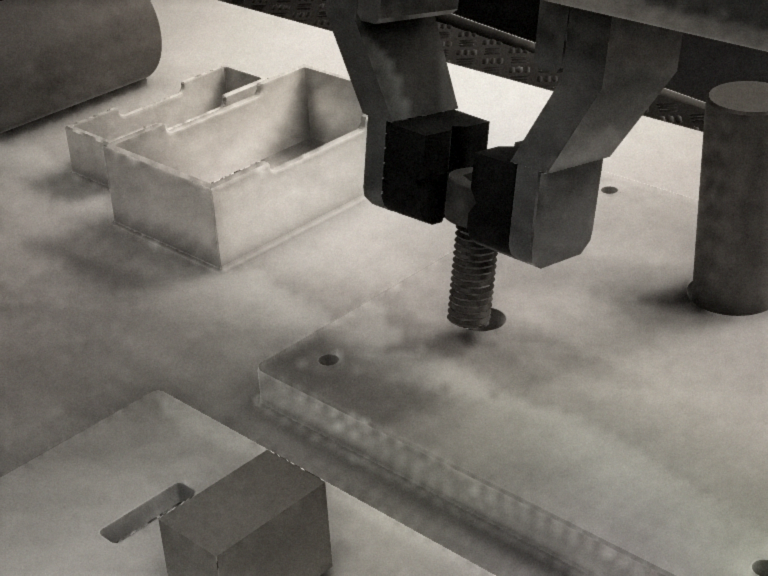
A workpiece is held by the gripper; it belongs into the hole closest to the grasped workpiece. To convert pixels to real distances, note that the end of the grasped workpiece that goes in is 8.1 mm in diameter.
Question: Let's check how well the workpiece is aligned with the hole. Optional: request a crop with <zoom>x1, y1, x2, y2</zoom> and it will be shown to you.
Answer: <zoom>400, 210, 610, 420</zoom>
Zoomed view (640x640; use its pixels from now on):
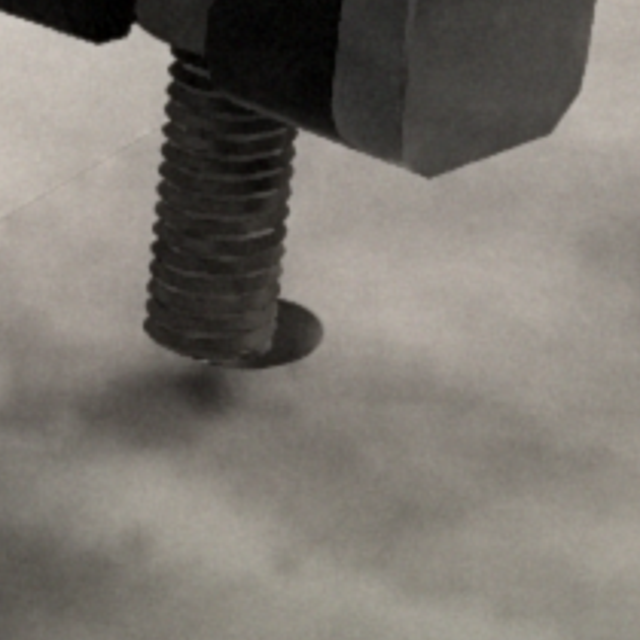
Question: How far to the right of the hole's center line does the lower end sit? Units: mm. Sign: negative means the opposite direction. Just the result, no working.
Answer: -2.6
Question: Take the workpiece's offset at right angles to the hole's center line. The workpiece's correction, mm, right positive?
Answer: 2.6 mm
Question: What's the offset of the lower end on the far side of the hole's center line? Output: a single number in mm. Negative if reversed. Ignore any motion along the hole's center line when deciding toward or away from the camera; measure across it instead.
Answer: -6.7
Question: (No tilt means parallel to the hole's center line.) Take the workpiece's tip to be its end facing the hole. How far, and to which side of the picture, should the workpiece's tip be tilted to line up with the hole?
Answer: 7° to the right
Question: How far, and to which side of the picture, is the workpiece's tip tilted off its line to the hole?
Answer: 7° to the left
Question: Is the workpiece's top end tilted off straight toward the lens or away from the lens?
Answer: Away from the lens, 8 degrees.
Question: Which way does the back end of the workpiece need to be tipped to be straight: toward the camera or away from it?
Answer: The back end needs to be tipped toward the camera.
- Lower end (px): (208, 337)
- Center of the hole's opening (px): (250, 331)
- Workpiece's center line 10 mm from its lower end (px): (224, 187)
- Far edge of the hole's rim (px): (249, 295)
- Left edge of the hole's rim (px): (180, 332)
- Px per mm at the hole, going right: 15.8
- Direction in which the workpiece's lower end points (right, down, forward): [-0.07, 0.92, 0.38]
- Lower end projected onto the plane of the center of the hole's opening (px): (209, 387)
